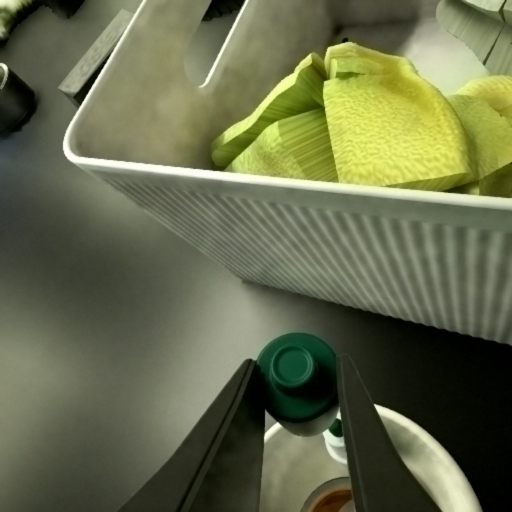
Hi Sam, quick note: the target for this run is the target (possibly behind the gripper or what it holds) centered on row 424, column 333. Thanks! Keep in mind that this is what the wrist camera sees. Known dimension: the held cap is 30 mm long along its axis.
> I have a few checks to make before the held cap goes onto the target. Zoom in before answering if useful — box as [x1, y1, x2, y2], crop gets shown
[240, 320, 370, 450]
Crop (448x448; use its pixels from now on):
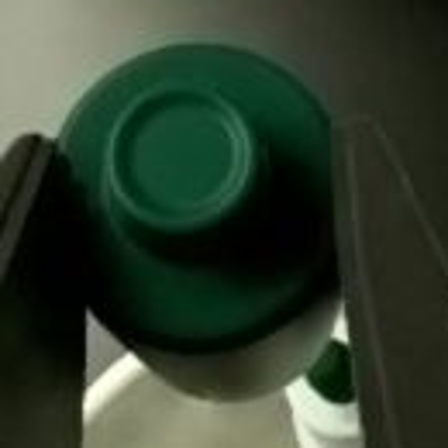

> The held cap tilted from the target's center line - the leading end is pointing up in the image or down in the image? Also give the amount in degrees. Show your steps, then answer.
Leading end at (228, 285)
20 mm back along its center line: (195, 199)
If it were straight, that would be at (138, 233)
The difference has a component of 30.1 px up in the image
At about 15.76 px/mm, that's 30.1 / 15.76 = 1.9 mm
Its tail end leans asin(1.9 / 20) = 5° that way, so its leading end points down in the image
=> 5 degrees down

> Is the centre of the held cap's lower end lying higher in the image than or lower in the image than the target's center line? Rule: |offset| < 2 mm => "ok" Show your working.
Leading end at (228, 285), target at (321, 360)
Gap along the axis ≈ 31.5 mm
Pushed straight on, it lands at (326, 342)
Its miss has a component of 17.7 px up in the image
Scale that way ≈ 11.52 px/mm
Offset = 17.7 / 11.52 = 1.5 mm
=> ok

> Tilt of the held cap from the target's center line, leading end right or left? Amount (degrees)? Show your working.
Leading end at (228, 285)
20 mm back along its center line: (195, 199)
If it were straight, that would be at (138, 233)
The difference has a component of 56.2 px right
At about 14.74 px/mm, that's 56.2 / 14.74 = 3.8 mm
Its tail end leans asin(3.8 / 20) = 11° that way, so its leading end points left
=> 11 degrees left

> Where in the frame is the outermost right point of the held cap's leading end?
(343, 283)

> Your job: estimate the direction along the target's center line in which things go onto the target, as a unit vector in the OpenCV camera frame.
[0.38, 0.44, 0.81]

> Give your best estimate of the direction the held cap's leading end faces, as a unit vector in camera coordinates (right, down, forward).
[0.20, 0.55, 0.81]

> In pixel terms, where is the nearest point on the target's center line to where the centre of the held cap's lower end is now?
(221, 307)
